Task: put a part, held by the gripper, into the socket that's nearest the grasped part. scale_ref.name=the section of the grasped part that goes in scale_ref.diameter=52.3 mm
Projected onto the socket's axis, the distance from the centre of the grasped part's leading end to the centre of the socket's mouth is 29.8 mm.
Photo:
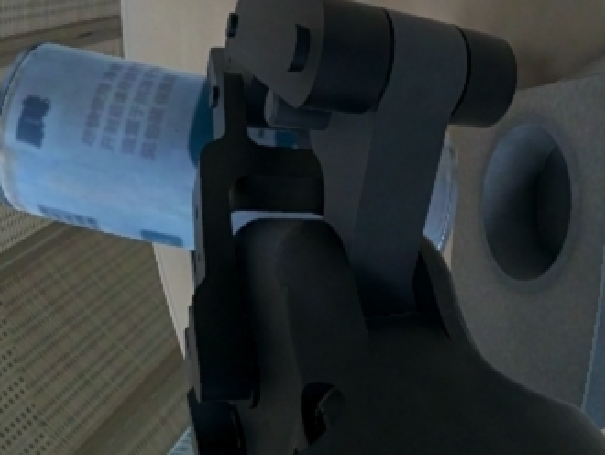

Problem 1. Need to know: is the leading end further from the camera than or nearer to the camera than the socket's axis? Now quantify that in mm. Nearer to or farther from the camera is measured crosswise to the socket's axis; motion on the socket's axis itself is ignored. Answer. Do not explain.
Further, 14 mm
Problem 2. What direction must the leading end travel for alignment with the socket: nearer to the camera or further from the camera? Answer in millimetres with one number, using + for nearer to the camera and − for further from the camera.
14
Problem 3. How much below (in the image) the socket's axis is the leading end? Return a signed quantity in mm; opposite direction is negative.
0
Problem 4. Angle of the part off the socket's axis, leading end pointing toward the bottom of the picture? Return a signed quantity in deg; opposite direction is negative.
5
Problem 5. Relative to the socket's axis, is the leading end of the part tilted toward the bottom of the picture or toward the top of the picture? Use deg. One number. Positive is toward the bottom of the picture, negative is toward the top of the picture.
5
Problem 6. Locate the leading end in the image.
[423, 199]
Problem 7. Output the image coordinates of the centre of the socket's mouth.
[521, 202]
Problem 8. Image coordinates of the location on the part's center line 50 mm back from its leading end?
[274, 176]
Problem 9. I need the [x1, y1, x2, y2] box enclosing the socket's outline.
[482, 124, 571, 280]
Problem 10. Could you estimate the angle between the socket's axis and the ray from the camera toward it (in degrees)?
56°
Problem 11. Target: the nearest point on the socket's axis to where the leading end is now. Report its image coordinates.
[440, 200]
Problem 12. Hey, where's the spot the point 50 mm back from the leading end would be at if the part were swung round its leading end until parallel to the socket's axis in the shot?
[273, 190]
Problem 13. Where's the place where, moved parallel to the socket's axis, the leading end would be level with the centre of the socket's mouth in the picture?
[499, 201]
